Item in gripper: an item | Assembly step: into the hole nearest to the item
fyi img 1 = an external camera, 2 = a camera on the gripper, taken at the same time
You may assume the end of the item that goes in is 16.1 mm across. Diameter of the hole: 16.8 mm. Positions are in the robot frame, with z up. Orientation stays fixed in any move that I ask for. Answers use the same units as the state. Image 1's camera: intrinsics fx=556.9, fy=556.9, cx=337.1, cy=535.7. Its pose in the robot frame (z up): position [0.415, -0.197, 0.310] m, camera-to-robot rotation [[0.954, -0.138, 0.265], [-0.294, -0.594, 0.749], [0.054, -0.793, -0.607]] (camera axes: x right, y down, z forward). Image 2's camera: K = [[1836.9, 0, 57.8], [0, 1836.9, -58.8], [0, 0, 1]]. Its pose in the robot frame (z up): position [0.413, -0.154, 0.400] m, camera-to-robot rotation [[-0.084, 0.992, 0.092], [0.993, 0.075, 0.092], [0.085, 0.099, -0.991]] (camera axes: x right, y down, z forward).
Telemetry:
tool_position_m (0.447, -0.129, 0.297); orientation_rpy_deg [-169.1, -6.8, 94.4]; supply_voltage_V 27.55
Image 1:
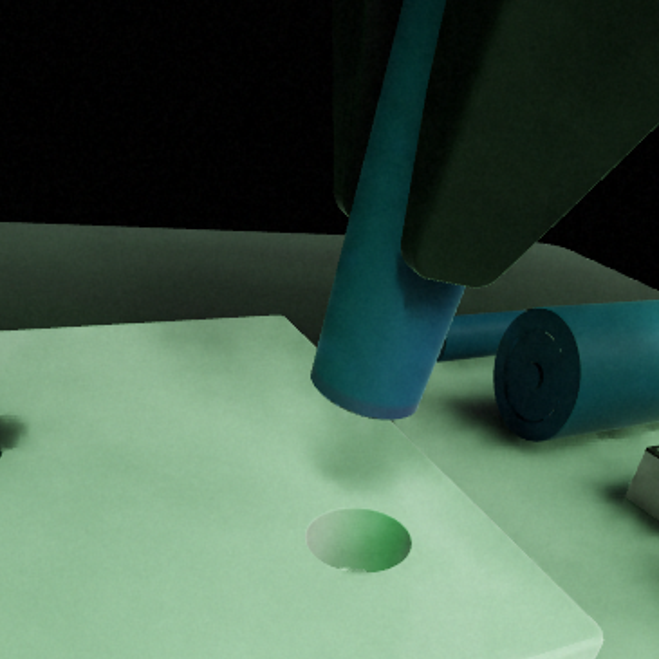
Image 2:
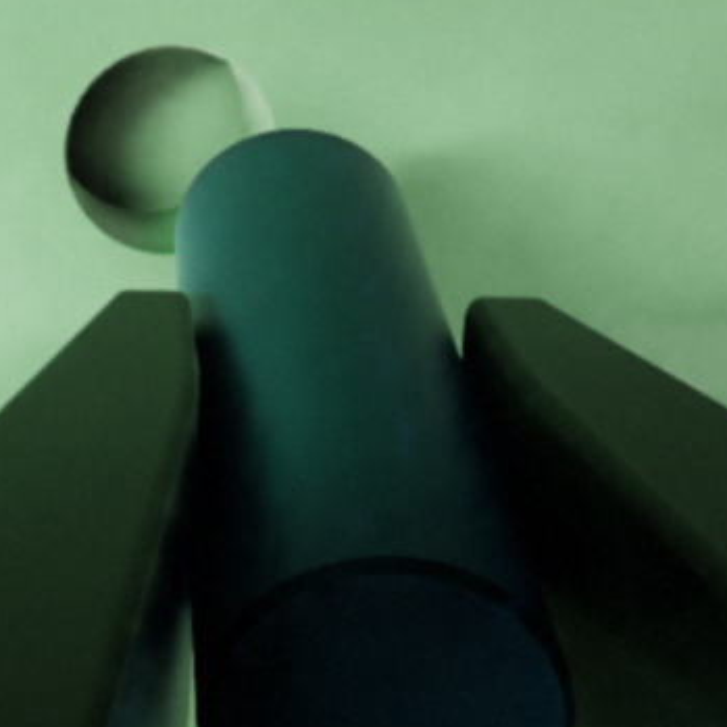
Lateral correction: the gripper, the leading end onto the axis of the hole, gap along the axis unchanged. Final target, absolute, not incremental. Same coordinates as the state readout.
(0.446, -0.134, 0.297)
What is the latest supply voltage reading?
27.55 V
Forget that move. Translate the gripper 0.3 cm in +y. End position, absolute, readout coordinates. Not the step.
(0.447, -0.126, 0.297)
